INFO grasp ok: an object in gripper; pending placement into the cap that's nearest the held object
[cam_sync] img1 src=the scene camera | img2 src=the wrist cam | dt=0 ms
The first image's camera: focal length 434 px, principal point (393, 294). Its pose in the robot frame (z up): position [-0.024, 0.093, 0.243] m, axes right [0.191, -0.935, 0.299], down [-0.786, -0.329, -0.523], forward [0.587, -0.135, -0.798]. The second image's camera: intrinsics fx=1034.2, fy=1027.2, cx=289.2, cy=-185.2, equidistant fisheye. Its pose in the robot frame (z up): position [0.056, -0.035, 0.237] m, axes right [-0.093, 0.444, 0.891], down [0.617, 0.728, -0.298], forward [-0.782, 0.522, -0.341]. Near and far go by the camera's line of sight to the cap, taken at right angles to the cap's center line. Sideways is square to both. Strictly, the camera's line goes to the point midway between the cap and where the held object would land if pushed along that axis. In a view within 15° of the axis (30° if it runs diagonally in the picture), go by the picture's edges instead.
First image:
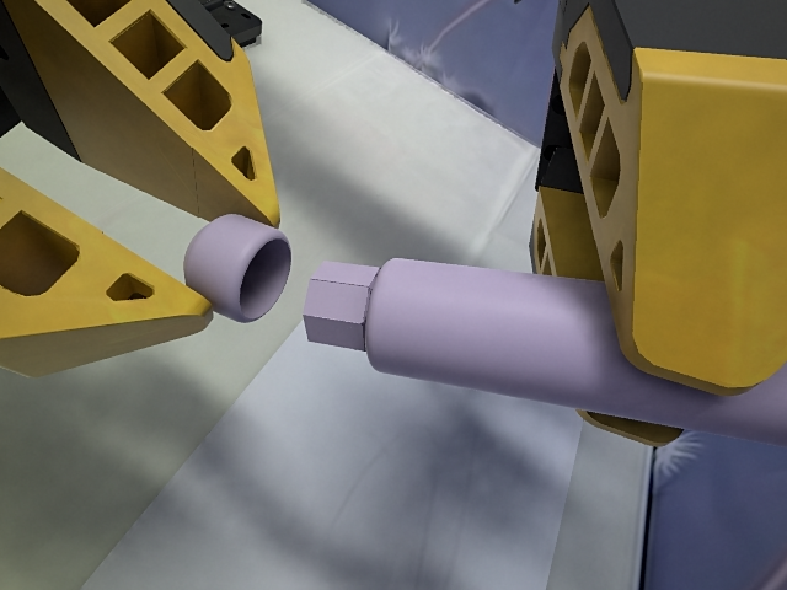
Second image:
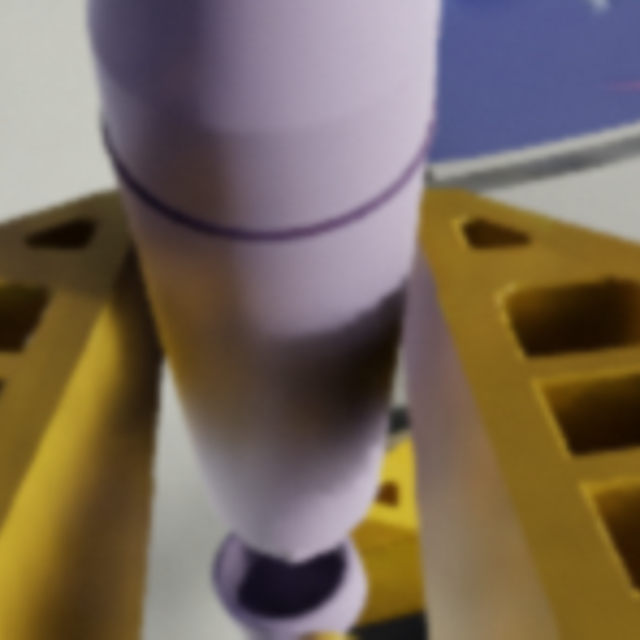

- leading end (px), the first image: (322, 303)
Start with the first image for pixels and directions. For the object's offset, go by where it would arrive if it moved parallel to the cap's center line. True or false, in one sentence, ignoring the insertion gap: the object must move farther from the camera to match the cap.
True, it must move farther from the camera.
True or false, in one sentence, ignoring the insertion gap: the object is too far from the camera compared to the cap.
False, it is not too far from the camera.
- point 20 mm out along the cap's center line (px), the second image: (254, 507)
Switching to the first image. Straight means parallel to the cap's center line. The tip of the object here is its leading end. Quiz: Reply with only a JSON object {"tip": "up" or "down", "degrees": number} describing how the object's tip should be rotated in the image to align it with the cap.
{"tip": "up", "degrees": 13}
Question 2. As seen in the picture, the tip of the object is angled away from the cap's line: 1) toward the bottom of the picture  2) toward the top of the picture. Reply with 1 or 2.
1
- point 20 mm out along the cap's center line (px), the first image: (349, 313)
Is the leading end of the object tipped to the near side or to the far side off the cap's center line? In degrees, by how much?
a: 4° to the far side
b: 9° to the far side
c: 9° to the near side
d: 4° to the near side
a
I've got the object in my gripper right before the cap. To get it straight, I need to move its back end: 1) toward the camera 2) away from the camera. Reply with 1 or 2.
2
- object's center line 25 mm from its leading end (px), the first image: (448, 321)
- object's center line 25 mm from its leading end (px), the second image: (289, 446)
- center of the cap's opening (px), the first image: (266, 279)
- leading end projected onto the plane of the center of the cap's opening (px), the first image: (256, 275)
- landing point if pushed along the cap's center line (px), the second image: (312, 551)
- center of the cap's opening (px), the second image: (282, 564)
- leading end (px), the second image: (293, 507)
